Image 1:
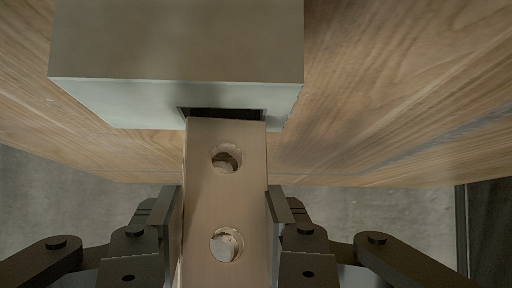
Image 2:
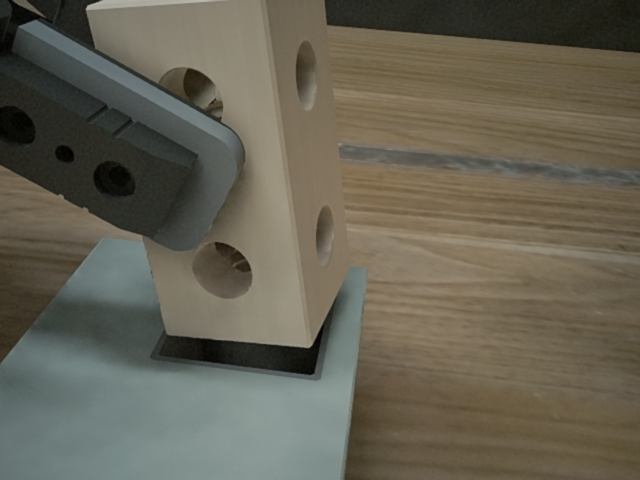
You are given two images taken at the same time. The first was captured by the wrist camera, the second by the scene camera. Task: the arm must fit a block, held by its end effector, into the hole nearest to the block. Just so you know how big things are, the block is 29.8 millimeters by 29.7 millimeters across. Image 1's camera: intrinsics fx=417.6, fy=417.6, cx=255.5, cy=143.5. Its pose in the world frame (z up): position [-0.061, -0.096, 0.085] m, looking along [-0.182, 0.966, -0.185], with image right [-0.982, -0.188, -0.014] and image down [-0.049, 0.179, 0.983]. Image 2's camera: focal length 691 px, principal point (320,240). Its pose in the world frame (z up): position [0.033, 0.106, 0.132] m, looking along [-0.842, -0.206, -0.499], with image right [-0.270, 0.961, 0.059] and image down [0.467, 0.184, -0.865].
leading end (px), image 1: (222,132)
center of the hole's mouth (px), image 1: (223,118)
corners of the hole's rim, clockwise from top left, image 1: (179,107), (263,109), (259,127), (189,126)
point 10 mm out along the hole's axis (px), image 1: (222,143)
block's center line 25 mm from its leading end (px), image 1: (221,193)
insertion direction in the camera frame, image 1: [0.01, -0.98, 0.19]
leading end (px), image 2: (263,300)
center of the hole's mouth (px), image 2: (251,318)
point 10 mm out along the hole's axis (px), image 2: (252,278)
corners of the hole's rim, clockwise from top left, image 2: (200,271), (331,287), (314,375), (157,355)
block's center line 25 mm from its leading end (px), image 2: (244,188)
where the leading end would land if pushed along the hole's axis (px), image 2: (263,321)
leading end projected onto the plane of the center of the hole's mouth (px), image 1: (222,120)
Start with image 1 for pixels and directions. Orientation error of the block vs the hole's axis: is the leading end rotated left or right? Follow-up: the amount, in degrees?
1.2 deg left
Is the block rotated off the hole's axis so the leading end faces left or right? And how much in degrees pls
1.2 deg left
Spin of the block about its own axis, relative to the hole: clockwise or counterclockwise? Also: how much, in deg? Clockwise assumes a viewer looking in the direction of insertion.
9.2 deg clockwise
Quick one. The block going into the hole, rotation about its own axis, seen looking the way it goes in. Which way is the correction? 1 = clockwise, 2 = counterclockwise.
2
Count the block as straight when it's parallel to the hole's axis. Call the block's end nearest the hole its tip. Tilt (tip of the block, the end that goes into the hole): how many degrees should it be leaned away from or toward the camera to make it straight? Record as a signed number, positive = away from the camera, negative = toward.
-9.7°
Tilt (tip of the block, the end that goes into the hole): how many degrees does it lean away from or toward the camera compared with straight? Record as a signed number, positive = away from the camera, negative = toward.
9.7°
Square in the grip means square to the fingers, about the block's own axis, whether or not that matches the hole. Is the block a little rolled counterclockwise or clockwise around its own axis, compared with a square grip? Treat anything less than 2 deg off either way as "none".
clockwise
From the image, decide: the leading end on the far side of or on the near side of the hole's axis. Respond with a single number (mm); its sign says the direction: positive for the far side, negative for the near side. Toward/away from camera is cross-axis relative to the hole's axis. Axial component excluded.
3
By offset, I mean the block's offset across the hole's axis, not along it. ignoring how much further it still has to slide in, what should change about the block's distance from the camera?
make it closer
